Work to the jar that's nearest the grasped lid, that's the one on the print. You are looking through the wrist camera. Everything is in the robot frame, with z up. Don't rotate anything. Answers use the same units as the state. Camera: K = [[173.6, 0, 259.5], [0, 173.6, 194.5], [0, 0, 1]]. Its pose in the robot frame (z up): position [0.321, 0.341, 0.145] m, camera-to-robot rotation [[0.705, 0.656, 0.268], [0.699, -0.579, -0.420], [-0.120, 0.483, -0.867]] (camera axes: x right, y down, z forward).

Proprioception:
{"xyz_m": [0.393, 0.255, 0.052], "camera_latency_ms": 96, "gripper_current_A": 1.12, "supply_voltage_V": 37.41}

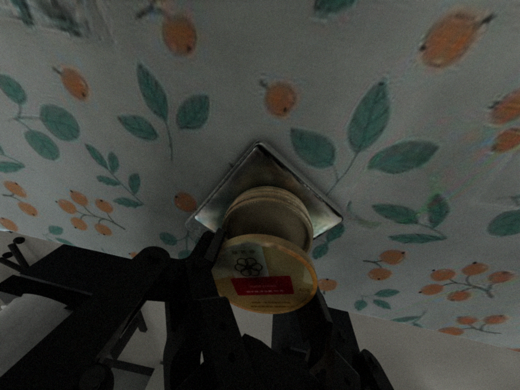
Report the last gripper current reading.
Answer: 1.12 A
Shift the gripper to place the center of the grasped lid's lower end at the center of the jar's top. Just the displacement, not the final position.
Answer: [-0.008, 0.009, -0.021]
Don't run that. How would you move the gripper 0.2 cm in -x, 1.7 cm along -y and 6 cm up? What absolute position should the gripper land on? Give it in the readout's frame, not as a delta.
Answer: [0.391, 0.238, 0.112]
